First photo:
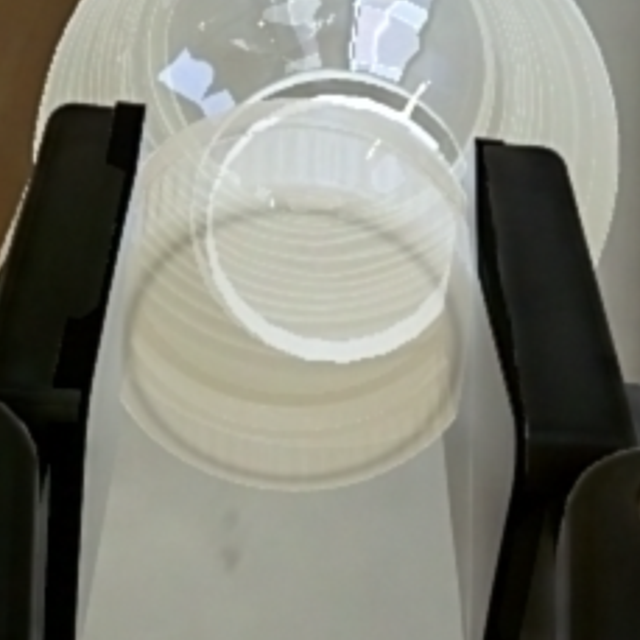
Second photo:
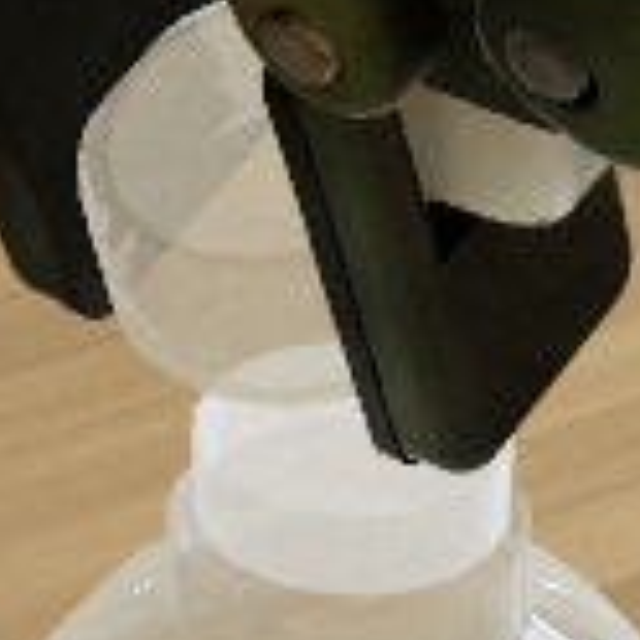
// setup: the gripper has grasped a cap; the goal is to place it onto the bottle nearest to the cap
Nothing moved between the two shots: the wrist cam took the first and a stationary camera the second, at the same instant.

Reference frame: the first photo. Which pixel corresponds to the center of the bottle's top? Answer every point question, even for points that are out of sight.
(337,235)
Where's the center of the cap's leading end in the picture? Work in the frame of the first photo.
(294,260)
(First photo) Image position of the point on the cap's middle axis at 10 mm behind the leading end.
(292,339)
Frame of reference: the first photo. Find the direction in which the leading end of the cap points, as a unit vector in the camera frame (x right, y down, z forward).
[0.03, -0.50, 0.87]
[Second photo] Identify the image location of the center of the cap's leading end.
(314,244)
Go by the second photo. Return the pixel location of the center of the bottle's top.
(353,425)
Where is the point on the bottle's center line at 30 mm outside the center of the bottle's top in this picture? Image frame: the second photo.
(359,28)
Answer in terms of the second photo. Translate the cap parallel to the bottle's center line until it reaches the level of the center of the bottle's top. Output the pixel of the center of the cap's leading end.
(313,406)
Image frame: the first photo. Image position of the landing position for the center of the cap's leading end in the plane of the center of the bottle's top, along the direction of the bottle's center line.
(293,229)
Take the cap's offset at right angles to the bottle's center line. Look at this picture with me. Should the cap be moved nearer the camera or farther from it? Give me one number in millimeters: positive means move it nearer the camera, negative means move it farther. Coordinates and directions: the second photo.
+2.3 mm
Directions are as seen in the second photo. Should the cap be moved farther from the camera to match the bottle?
No
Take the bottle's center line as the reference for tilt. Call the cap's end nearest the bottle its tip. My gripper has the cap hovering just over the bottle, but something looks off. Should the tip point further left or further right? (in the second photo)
Further left.
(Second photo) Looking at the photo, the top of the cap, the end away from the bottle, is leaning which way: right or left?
left
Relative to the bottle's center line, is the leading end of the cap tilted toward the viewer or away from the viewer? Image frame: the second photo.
Away
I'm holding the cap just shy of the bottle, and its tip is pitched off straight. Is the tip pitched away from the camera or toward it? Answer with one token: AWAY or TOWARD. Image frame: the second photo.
AWAY
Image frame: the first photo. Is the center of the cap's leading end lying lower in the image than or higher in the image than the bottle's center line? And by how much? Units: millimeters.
Higher, 0.5 mm
